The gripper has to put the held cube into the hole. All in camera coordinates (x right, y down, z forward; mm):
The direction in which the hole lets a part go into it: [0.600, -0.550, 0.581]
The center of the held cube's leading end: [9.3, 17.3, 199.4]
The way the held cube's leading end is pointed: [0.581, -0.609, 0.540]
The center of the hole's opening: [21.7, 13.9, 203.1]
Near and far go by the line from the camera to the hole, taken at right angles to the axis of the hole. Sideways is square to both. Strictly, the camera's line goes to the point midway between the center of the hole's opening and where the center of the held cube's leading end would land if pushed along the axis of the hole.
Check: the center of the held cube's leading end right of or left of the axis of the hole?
left

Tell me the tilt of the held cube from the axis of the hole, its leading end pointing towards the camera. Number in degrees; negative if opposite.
+3.2

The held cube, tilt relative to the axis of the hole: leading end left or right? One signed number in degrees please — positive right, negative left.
-2.9
